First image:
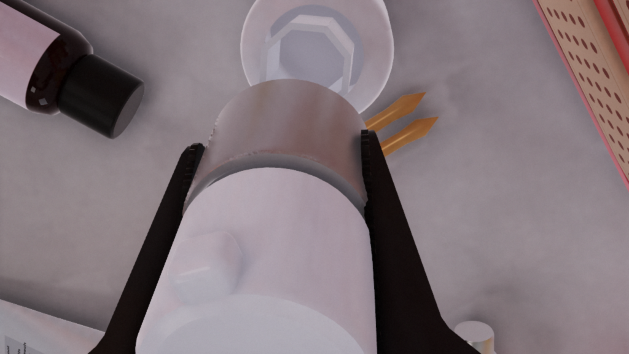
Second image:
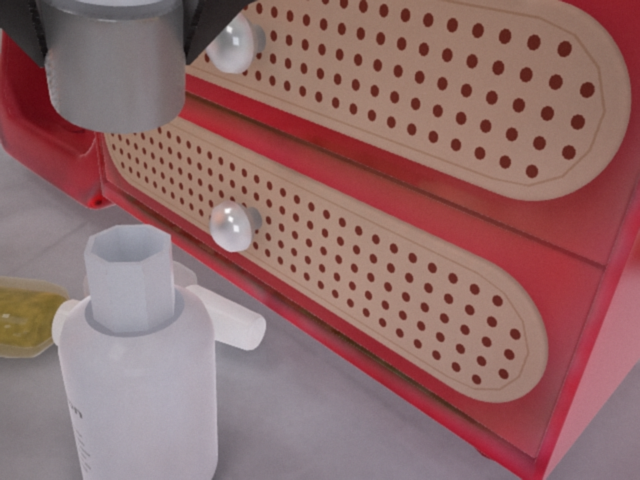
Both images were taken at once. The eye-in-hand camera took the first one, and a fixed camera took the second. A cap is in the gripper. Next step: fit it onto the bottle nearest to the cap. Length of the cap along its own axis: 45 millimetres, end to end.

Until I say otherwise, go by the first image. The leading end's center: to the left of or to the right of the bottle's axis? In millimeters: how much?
2 mm right

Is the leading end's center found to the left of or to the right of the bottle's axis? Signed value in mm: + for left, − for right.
-2

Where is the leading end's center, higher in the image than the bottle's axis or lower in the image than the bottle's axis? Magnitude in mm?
6 mm lower

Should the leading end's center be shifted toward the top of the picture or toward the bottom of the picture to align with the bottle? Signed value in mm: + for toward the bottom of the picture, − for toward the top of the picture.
-6

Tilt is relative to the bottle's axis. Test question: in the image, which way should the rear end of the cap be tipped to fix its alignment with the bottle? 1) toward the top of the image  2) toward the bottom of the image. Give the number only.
1

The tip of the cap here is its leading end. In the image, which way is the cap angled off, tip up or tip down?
Tip up

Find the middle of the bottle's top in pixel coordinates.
(304,70)

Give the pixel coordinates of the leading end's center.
(291,149)

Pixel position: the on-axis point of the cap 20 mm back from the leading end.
(279,226)

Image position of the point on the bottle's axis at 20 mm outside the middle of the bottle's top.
(292,89)

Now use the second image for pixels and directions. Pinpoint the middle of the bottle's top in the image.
(128,243)

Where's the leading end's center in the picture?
(120,100)

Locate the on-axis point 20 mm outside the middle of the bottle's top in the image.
(120,165)

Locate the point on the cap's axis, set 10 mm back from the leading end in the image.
(116,53)

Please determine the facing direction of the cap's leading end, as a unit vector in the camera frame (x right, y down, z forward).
[-0.16, 0.73, 0.67]

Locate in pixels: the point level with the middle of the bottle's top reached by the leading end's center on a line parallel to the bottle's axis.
(136,257)

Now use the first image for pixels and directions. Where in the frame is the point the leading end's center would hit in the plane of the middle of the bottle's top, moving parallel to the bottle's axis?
(313,99)
